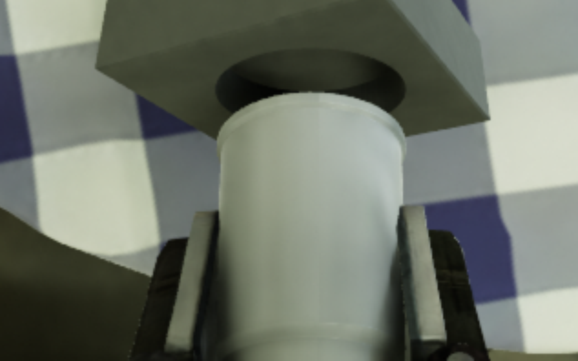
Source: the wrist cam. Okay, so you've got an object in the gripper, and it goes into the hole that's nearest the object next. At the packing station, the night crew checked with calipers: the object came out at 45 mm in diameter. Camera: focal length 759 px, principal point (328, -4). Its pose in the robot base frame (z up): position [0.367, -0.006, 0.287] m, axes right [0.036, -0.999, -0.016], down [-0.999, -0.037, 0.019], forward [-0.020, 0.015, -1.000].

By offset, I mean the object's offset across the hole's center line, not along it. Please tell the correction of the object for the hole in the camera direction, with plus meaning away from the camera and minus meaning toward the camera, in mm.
+3.0 mm

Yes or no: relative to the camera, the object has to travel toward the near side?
No

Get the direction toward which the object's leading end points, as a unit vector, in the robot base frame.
[0.73, 0.05, -0.69]

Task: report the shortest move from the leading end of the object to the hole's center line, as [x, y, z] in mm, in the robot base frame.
[-1.7, 0.3, -2.5]

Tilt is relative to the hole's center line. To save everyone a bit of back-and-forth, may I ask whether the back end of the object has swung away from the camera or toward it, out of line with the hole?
Toward

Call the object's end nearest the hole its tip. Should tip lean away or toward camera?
toward

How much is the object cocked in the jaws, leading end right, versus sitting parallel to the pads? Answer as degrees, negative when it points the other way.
0

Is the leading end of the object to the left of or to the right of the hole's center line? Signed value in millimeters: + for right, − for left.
0.2

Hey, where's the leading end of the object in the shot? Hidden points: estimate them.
(311, 145)

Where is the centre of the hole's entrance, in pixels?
(310, 93)

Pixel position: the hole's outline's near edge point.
(310, 48)

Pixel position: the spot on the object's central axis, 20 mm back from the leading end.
(311, 223)

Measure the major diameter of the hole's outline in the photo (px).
190

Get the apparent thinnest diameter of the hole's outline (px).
83

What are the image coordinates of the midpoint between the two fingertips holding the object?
(312, 230)

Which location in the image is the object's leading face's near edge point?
(311, 91)

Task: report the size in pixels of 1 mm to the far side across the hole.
1.7

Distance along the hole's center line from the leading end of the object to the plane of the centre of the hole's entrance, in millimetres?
15.1 mm

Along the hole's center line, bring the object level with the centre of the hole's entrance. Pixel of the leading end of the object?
(311, 88)
